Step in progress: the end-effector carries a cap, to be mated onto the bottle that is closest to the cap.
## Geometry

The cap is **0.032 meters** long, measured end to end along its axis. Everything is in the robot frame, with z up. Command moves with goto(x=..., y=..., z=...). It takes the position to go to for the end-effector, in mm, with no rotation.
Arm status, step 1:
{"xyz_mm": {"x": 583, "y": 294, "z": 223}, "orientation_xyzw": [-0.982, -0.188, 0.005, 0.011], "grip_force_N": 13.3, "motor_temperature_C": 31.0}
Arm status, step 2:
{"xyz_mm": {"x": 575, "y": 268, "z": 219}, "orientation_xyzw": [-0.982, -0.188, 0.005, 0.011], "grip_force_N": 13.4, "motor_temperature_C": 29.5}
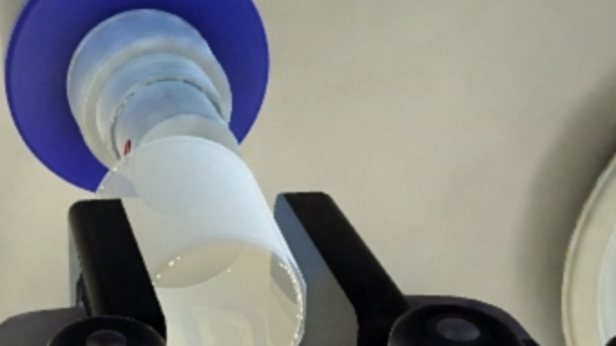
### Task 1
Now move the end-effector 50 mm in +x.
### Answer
goto(x=625, y=268, z=219)
